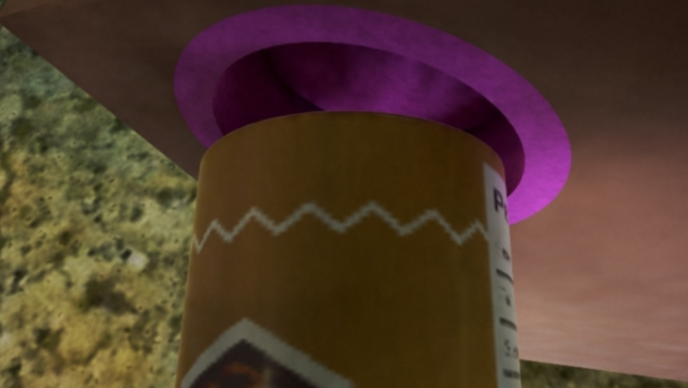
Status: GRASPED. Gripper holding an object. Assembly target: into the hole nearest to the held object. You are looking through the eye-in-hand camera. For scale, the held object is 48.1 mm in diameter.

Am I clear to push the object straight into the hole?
Not yet. Tilt the object's rear end 13° to the left and 4° nearer to the camera, pivoting on its leading end. Then push it straight in.

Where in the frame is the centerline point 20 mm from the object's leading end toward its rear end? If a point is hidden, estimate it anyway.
(348, 302)

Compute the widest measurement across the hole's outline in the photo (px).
321 px

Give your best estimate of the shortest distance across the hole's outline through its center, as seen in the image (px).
165 px

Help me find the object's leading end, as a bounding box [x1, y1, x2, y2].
[201, 108, 504, 224]

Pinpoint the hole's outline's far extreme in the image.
(345, 210)

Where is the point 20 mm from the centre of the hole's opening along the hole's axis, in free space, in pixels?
(332, 260)

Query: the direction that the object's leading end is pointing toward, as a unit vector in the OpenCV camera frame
[0.03, -0.94, 0.34]

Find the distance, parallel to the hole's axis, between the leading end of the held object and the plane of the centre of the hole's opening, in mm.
6 mm

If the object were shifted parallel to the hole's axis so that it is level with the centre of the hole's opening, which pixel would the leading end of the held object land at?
(359, 150)

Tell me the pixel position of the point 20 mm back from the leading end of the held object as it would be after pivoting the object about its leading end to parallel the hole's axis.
(319, 295)
